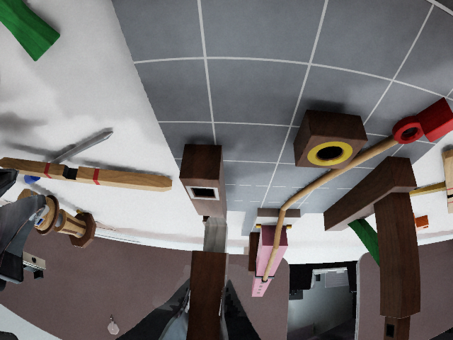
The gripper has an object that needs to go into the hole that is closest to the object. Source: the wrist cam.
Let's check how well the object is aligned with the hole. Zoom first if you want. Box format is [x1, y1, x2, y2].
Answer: [120, 180, 280, 340]
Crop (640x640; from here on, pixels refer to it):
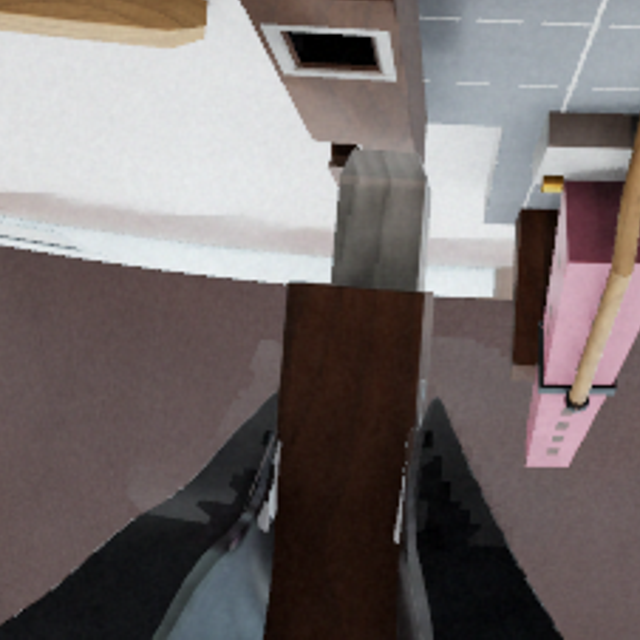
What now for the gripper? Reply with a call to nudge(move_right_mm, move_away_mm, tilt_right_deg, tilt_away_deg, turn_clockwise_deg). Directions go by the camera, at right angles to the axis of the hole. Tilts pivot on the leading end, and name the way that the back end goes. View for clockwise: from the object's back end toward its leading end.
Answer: nudge(-8.3, 1.9, 0, -6, 2)
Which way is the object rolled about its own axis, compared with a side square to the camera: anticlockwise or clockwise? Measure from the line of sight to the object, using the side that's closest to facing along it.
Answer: Anticlockwise
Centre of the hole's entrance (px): (332,54)
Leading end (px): (389,156)
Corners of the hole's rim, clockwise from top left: (279,32), (372,37), (380,74), (296,69)
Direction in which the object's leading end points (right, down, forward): [0.07, -0.93, 0.35]
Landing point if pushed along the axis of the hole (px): (397,55)
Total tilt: 6°
